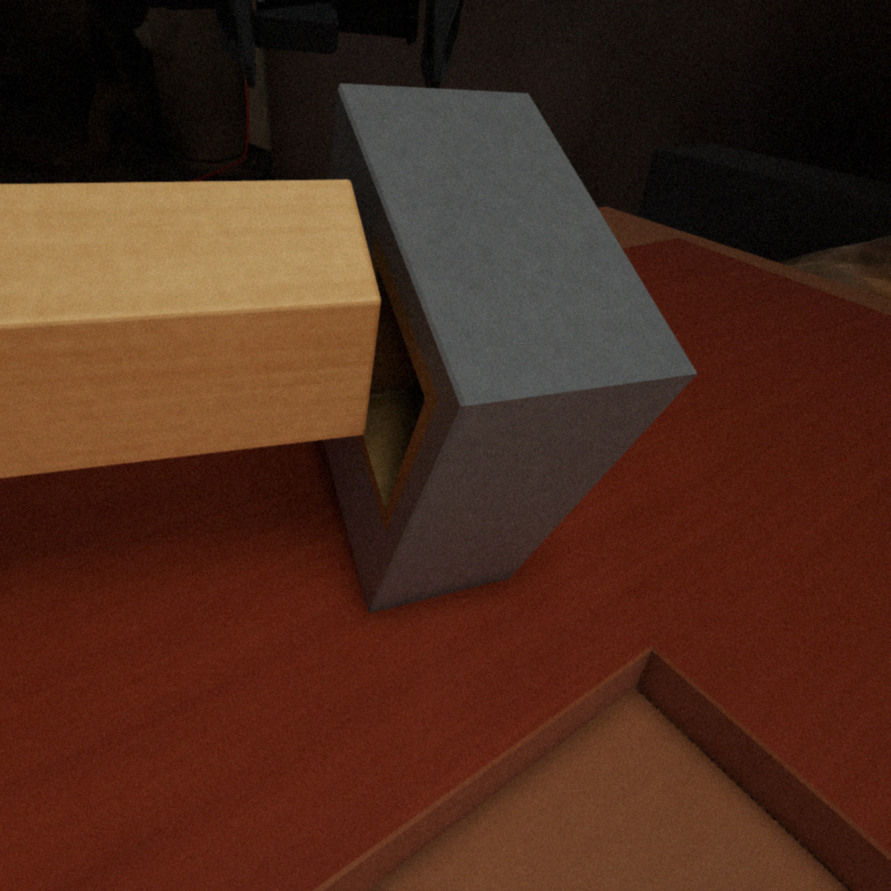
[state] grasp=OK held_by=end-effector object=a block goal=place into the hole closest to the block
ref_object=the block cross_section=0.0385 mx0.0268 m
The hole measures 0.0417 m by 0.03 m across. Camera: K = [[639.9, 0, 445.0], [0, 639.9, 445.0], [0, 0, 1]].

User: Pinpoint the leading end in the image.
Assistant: (359, 318)
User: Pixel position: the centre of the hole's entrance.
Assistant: (381, 398)
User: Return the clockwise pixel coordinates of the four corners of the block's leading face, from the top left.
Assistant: (351, 177), (382, 300), (365, 436), (343, 330)
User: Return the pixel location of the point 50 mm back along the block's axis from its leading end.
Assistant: (48, 340)
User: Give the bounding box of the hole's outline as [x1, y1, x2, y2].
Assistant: [351, 265, 425, 510]
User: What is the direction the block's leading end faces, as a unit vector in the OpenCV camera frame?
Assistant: [0.96, -0.12, 0.27]
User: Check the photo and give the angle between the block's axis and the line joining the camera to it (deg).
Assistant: 81°
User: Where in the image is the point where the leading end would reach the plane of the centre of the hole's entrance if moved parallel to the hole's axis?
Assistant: (385, 316)
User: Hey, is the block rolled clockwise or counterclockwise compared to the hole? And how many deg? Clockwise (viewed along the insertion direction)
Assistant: 0°
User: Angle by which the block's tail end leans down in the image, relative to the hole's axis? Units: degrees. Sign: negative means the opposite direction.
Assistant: -1
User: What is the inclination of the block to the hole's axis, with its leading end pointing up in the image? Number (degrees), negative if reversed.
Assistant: -1
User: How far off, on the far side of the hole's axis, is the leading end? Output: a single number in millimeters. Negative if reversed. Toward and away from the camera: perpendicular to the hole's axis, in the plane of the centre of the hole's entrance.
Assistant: -9.0
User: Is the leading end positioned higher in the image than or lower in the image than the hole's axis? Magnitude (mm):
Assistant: higher, 15.3 mm
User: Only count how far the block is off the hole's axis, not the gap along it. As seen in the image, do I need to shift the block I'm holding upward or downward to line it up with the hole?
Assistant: downward
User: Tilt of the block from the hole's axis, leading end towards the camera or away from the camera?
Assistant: towards
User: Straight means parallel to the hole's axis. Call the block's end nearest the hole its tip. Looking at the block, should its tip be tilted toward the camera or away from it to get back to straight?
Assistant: away
